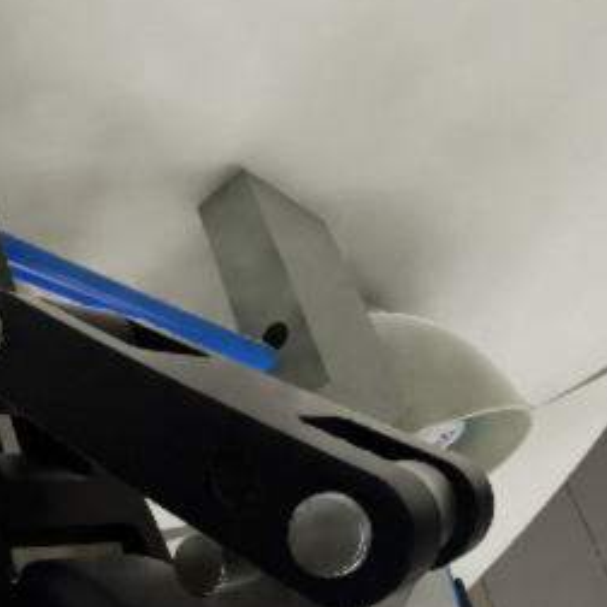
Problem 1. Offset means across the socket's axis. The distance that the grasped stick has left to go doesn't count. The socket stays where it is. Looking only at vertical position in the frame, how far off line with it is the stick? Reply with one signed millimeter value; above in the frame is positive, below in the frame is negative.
-7 mm
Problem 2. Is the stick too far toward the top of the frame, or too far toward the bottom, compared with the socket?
Too far toward the bottom
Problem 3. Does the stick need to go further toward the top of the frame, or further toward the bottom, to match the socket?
Further toward the top
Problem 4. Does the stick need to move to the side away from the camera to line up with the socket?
Yes
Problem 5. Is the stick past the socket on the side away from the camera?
No
